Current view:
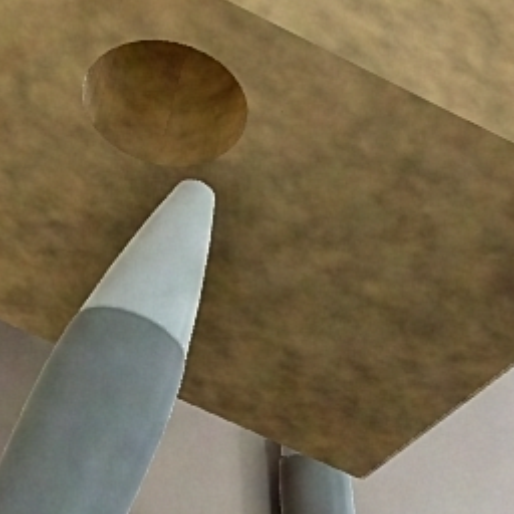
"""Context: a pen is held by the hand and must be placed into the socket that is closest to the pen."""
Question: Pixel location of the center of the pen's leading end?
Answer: [197, 191]
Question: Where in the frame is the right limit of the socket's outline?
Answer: [246, 126]
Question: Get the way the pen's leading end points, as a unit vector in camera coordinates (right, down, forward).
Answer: [0.40, -0.85, 0.34]
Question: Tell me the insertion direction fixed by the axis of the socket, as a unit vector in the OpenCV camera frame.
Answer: [0.26, -0.84, 0.48]
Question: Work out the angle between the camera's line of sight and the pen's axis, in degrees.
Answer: 56.0°
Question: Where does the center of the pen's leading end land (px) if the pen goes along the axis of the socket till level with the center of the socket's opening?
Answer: [208, 147]
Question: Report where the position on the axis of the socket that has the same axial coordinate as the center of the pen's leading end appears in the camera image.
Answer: [151, 150]
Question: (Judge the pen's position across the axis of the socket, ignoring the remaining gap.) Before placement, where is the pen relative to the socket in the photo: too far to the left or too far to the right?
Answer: It's too far to the right.
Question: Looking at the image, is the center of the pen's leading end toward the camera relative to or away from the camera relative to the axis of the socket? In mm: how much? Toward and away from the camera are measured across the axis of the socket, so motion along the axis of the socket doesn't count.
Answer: away, 3 mm
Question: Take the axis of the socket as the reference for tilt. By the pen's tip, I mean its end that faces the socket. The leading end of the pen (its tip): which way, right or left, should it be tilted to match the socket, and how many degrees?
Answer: Left, 8.2°
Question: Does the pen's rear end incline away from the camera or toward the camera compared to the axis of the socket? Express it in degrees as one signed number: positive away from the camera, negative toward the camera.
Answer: 7.9
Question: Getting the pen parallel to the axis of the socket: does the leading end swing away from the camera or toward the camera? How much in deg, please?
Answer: away, 7.9°
